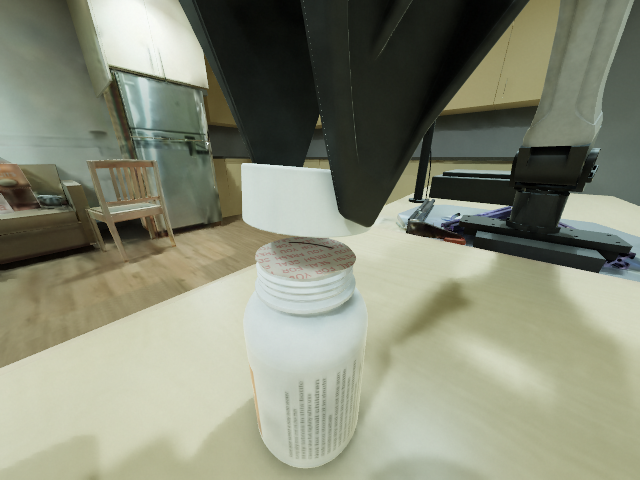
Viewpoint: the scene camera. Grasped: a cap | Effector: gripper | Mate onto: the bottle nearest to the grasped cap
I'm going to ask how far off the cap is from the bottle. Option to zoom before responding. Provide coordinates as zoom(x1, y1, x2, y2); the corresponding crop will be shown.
zoom(210, 130, 390, 310)
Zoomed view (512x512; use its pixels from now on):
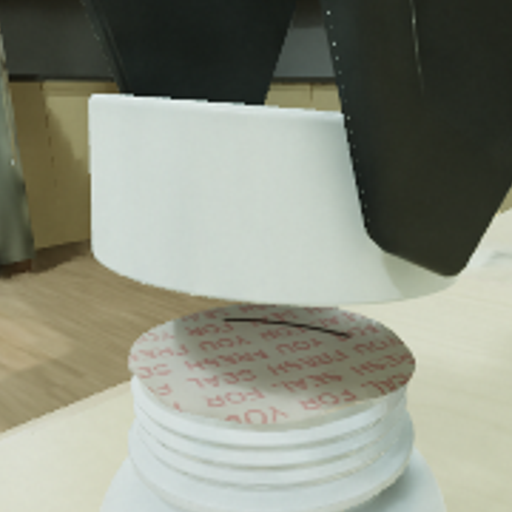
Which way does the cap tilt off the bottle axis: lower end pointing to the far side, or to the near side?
near side
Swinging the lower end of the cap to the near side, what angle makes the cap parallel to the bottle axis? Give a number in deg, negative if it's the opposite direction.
-2
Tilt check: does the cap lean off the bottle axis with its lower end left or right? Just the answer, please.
left
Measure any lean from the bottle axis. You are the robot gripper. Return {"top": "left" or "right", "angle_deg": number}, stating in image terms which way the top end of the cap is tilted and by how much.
{"top": "right", "angle_deg": 4}
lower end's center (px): (281, 252)
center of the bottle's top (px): (269, 349)
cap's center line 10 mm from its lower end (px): (286, 170)
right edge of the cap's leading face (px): (454, 262)
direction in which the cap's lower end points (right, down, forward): [-0.08, 0.95, 0.31]
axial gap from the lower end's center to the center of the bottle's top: 1.30 cm
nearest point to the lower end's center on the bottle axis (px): (267, 253)
